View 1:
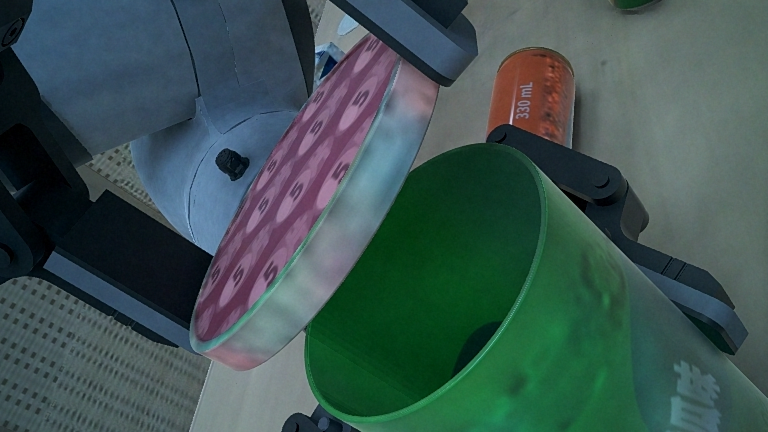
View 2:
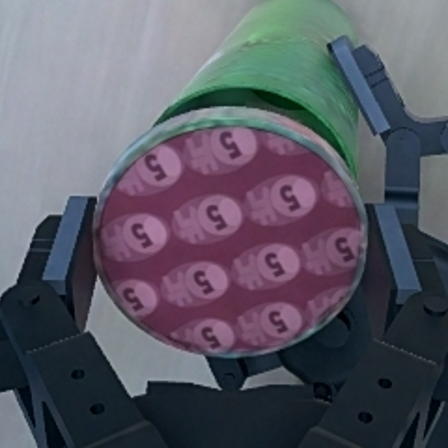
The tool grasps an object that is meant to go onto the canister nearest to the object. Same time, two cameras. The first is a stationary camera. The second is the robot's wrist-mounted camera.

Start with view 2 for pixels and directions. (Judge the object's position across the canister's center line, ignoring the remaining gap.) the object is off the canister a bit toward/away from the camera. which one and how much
away, 0.8 mm

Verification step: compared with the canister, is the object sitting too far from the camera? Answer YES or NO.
YES

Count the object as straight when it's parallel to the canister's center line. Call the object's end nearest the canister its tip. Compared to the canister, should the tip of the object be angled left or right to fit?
Right.

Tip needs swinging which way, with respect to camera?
Away from the camera.

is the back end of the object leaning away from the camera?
yes
